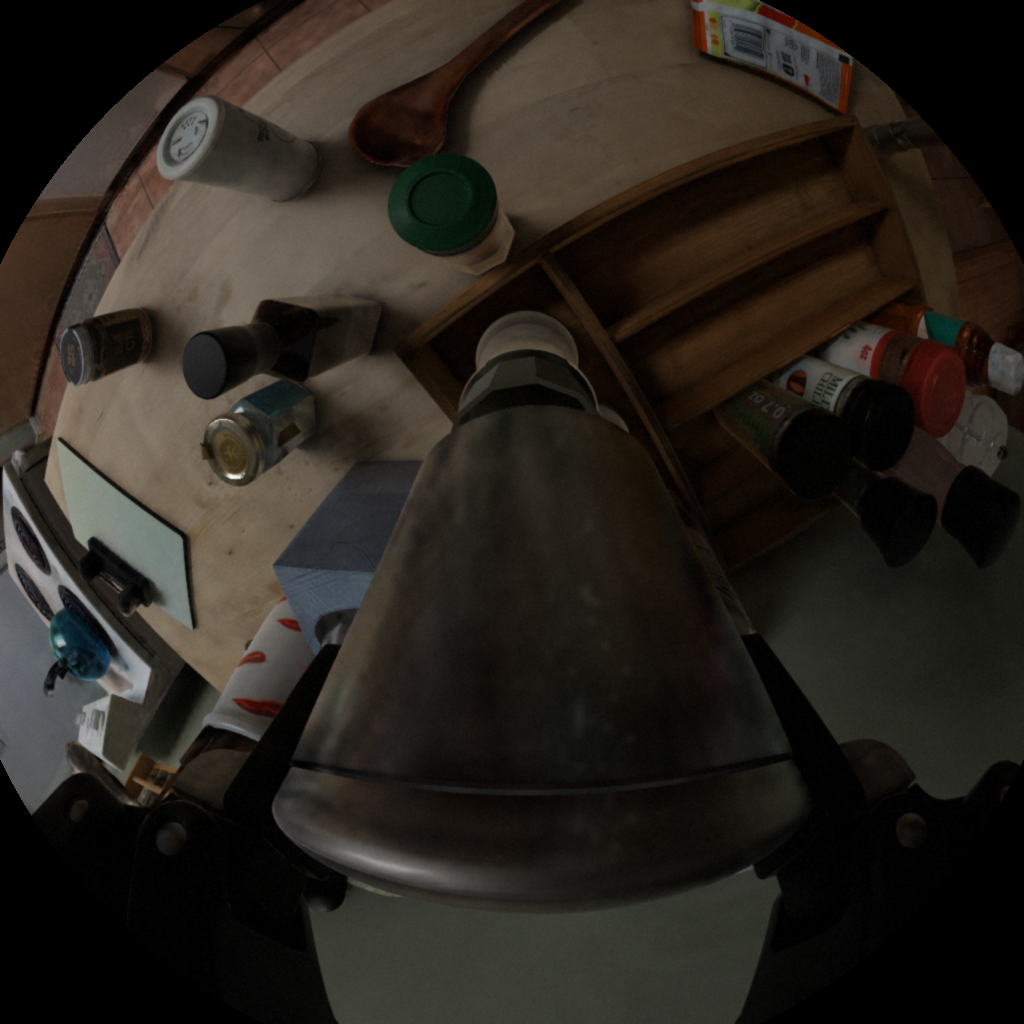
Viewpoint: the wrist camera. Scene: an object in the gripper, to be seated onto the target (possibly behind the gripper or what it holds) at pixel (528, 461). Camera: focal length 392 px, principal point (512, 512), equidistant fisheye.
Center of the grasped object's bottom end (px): (537, 509)
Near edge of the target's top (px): (525, 378)
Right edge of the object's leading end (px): (657, 507)
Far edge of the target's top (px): (530, 531)
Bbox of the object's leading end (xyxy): [414, 403, 659, 577]
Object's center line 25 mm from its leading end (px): (540, 624)
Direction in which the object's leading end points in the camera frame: [0.02, -0.73, 0.68]
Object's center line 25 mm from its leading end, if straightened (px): (540, 597)
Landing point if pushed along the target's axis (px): (535, 459)
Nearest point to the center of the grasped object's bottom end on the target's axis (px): (528, 511)
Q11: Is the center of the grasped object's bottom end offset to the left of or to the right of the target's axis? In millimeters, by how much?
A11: Right, 2 mm
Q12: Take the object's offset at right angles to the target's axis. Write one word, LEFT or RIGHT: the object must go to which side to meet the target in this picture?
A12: LEFT
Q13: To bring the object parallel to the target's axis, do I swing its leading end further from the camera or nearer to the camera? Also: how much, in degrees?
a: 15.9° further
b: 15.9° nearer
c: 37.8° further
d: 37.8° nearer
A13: a
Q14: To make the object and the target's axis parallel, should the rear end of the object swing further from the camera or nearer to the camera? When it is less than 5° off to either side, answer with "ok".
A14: Nearer
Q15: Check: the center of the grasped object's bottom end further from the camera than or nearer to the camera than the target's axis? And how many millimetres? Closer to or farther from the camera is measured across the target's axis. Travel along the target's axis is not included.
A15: 0 mm
